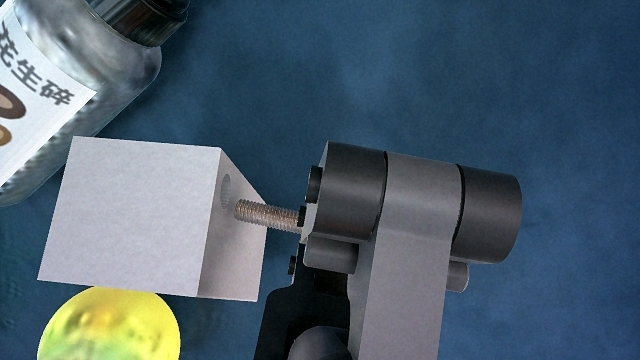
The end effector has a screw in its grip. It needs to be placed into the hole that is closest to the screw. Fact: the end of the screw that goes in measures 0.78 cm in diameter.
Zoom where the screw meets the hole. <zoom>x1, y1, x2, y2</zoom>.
<zoom>220, 150, 330, 260</zoom>
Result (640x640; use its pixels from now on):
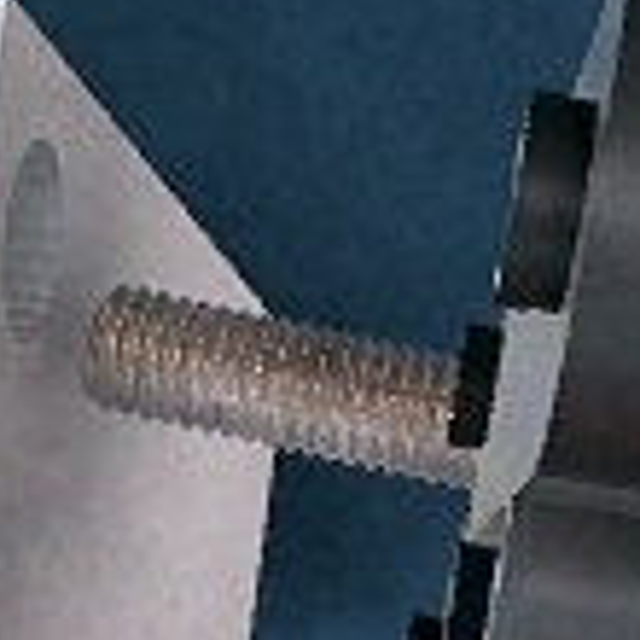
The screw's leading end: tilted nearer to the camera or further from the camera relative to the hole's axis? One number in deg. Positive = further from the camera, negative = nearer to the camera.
-4
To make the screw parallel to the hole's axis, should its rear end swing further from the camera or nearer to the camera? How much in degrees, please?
4° nearer
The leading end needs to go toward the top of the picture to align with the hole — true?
Yes
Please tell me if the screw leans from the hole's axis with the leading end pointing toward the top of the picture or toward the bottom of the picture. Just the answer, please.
Up
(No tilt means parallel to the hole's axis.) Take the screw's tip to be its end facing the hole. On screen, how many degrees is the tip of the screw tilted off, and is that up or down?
7°, up
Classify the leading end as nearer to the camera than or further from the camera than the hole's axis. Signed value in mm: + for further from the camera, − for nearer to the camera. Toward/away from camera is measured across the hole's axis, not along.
5
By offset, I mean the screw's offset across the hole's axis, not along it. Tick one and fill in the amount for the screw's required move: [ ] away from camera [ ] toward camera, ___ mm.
Toward camera, 5 mm
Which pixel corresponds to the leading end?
(96, 342)
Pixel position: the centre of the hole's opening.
(33, 240)
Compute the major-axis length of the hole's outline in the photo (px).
205
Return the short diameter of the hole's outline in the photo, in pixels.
58
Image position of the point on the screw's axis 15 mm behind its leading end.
(340, 396)
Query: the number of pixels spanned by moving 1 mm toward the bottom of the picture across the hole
17.2
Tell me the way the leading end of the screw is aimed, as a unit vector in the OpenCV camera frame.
[-0.98, -0.21, 0.02]
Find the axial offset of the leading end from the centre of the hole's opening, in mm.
3
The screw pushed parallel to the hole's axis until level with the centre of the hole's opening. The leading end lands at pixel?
(48, 338)
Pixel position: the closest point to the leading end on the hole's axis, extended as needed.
(83, 244)
